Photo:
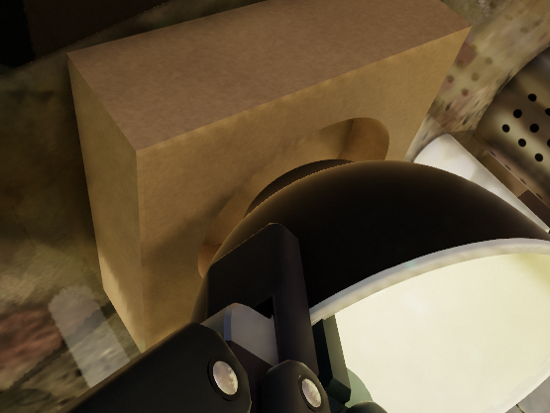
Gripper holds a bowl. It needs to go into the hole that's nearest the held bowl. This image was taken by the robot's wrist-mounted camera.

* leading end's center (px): (313, 218)
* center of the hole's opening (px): (299, 207)
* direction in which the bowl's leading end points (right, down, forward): [-0.33, -0.65, 0.68]
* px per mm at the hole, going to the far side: 1.0
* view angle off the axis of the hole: 68°
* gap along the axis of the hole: 14.9 mm
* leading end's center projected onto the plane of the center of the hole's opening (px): (287, 187)
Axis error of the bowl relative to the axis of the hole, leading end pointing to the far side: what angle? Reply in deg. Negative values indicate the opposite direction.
19
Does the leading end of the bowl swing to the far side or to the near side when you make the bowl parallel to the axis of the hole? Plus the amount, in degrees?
19° to the near side
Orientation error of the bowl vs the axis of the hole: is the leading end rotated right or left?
right
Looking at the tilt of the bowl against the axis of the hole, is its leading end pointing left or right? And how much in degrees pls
10° right
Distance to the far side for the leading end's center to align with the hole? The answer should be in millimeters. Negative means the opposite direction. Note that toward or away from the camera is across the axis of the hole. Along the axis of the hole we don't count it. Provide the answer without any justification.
21.3
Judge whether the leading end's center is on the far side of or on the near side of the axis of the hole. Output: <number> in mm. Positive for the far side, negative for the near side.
-21.3
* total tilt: 22°
